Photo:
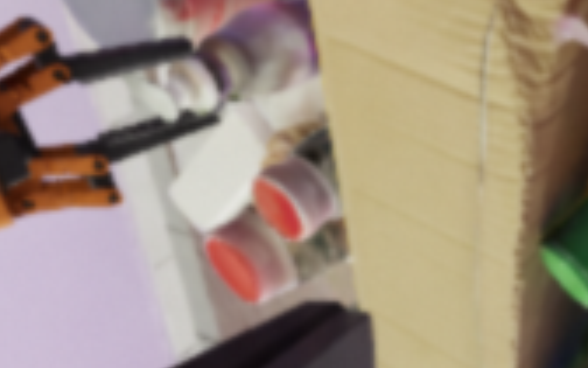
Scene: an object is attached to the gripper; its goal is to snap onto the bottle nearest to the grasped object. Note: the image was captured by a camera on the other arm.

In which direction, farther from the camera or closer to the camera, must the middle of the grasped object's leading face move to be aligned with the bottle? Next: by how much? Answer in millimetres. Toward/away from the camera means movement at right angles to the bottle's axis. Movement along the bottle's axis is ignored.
Hard to tell from this view: probably between 2.0 mm closer and 11.0 mm farther. A closer look or another angle would help.
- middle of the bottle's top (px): (208, 76)
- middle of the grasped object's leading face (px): (197, 82)
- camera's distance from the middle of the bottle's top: 65.7 cm
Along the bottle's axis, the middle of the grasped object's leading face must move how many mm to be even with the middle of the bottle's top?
Can't tell exactly from this far: about 0 to 35 mm. A closer look would help.
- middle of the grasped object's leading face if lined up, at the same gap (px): (197, 80)
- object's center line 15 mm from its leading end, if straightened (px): (178, 90)
